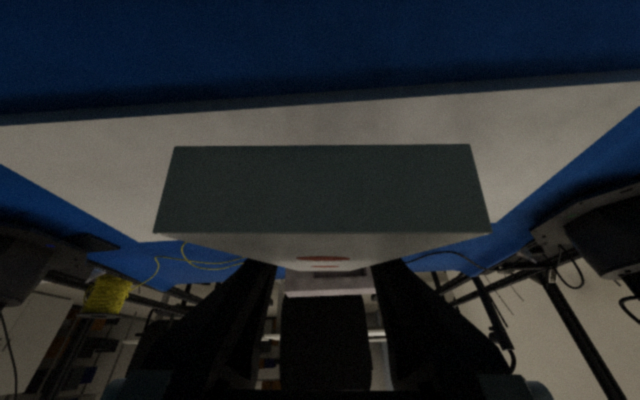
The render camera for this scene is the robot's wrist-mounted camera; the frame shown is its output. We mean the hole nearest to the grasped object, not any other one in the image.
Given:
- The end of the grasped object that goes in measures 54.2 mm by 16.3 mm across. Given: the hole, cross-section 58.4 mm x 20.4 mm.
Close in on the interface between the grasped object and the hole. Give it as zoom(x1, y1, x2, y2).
zoom(210, 40, 450, 280)
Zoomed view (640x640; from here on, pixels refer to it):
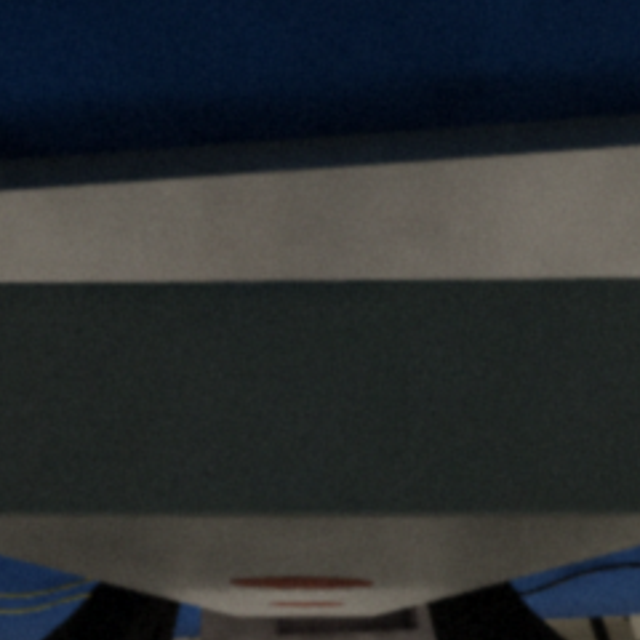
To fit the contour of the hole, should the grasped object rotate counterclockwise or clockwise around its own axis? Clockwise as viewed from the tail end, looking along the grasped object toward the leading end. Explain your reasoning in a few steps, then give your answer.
Across its leading end, its midline runs from (238, 595) to (370, 596)
Matched to the hole, that would run from (238, 598) to (370, 593)
So it's rolled about 2° clockwise
Final answer: counterclockwise
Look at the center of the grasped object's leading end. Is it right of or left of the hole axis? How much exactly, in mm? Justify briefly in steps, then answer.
Leading end at (304, 596), hole at (344, 607)
Gap along the axis ≈ 4.3 mm
Pushed straight in, it lands at (304, 599)
Its miss has a component of 39.9 px left
Scale that way ≈ 2.42 px/mm
Offset = 39.9 / 2.42 = 16.5 mm
Final answer: 16.5 mm left
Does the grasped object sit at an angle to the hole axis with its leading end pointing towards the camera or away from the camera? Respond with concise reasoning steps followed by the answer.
If it were straight, the grasped object would be seen about 19° from end-on
It's seen about 3° from end-on
Its tail end leans 19 - 3 = 16° towards the camera, so its leading end points away from the camera
Final answer: away
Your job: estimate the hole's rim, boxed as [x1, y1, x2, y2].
[273, 580, 419, 635]
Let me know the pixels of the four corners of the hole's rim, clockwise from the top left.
(273, 586), (411, 580), (419, 629), (274, 635)
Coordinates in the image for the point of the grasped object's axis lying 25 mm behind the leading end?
(304, 591)
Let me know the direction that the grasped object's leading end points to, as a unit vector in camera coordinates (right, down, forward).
[0.02, 0.33, 0.94]
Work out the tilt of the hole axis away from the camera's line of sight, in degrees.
18
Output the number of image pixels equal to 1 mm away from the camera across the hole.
2.4
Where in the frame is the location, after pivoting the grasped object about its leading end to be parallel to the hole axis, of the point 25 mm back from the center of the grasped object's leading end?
(303, 573)
